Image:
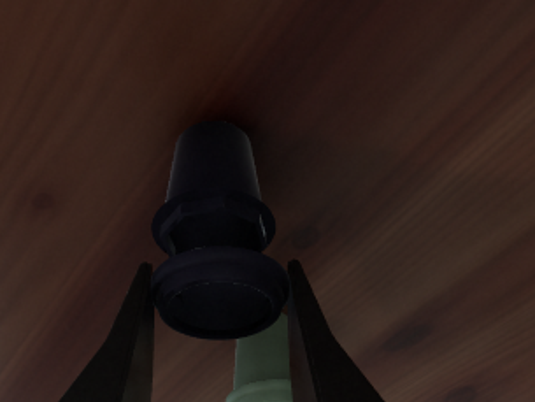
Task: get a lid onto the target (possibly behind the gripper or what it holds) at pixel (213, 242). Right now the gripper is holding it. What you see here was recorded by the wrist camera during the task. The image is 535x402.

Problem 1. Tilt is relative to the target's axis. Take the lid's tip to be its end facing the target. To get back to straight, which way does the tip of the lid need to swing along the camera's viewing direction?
Away from the camera
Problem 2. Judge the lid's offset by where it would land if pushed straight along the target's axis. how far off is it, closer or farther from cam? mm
closer, 5.1 mm
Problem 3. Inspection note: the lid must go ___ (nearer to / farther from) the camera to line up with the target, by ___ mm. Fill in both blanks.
Farther from, 5.1 mm
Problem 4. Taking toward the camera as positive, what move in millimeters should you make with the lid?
-5.1 mm
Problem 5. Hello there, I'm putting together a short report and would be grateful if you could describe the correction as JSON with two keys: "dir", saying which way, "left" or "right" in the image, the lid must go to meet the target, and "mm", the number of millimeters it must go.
{"dir": "left", "mm": 1.7}
